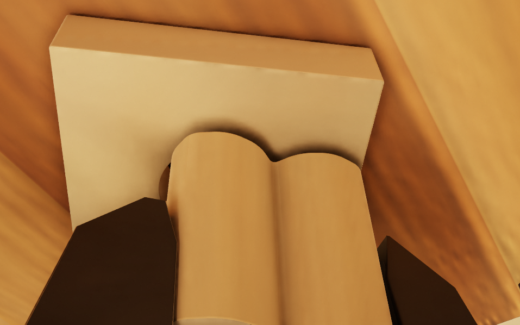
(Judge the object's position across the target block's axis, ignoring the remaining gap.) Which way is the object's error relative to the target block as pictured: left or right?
Right

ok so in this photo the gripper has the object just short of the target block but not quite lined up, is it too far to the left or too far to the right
too far to the right

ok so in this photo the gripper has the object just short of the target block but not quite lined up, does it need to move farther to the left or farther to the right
farther to the left

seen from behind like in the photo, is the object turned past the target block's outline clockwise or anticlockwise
clockwise

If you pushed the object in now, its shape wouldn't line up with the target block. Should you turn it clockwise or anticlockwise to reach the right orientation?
Turn it anticlockwise.

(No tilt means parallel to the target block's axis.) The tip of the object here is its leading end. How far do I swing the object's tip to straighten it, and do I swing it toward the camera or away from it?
8°, away from the camera
